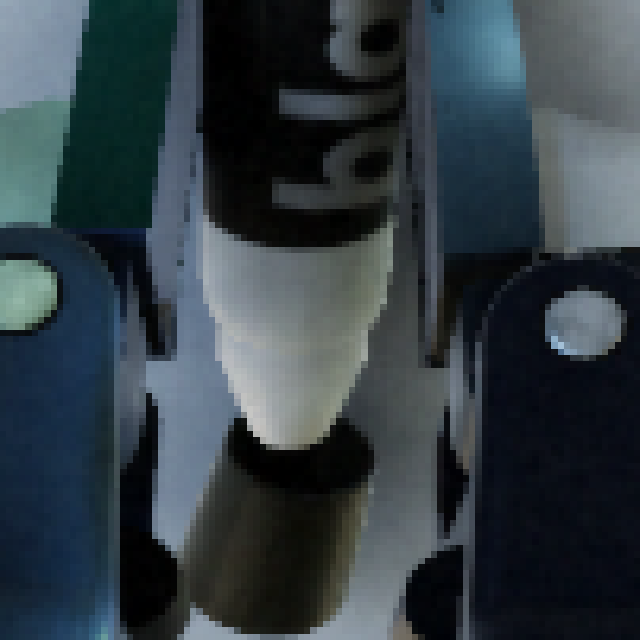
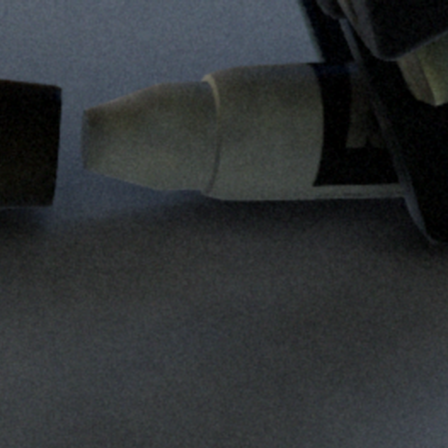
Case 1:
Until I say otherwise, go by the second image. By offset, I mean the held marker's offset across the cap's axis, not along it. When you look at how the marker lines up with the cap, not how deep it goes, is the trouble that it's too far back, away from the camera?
Yes
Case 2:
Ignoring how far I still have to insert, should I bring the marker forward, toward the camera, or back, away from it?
I should bring it forward.
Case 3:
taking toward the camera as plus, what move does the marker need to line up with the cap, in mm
+1.6 mm
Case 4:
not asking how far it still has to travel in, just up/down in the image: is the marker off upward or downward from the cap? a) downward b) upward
b
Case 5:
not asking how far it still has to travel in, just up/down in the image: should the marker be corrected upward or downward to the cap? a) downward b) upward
a
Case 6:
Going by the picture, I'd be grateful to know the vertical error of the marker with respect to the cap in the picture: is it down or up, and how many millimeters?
Up, 1.1 mm
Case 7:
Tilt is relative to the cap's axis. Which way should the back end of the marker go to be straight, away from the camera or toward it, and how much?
Toward the camera, 8 degrees.
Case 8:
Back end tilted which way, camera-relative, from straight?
Away from the camera.
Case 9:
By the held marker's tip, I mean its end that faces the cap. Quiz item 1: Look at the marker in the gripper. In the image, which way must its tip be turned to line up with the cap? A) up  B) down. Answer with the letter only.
A
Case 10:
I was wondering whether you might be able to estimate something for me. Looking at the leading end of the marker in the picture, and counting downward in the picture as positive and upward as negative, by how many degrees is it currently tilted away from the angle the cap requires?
+4°
